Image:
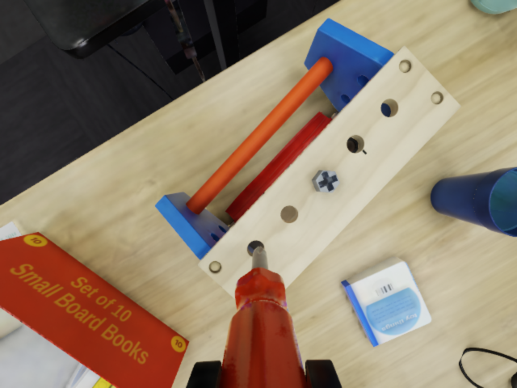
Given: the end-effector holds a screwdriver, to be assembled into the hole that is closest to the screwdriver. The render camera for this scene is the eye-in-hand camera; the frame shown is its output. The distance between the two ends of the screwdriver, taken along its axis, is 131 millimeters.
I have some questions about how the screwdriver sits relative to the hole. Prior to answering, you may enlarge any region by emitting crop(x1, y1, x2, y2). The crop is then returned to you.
crop(210, 190, 310, 290)
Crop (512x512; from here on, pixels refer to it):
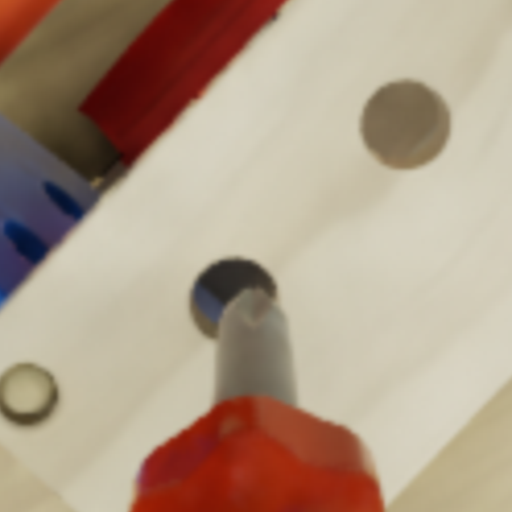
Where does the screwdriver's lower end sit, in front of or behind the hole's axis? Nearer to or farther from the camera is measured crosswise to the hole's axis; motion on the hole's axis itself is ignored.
In front
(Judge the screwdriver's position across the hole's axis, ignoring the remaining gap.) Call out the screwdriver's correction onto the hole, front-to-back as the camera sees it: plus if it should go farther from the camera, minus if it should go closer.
+5.9 mm
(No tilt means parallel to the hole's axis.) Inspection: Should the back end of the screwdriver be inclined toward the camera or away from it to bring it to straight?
The back end should be inclined 4° toward the camera.
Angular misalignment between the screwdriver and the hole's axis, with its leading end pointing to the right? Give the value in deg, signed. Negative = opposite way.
2
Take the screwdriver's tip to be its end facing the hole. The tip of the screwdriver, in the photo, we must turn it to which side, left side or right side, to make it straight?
left
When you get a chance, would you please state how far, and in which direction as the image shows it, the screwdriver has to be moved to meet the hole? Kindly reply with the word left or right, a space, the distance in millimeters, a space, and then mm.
left 2.8 mm
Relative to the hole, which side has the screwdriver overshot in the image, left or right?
Right
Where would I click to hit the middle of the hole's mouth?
[234, 302]
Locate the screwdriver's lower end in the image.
[252, 300]
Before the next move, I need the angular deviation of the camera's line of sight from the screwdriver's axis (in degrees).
22
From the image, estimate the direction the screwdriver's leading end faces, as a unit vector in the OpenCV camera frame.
[-0.01, -0.13, 0.99]
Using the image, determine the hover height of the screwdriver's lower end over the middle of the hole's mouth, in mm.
17.6
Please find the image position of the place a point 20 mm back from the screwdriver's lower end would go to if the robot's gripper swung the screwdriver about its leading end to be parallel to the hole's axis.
[258, 351]
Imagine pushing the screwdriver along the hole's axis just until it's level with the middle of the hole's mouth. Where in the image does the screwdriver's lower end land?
[249, 265]
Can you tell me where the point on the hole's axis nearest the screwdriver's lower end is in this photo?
[236, 341]
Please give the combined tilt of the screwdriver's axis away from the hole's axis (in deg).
4
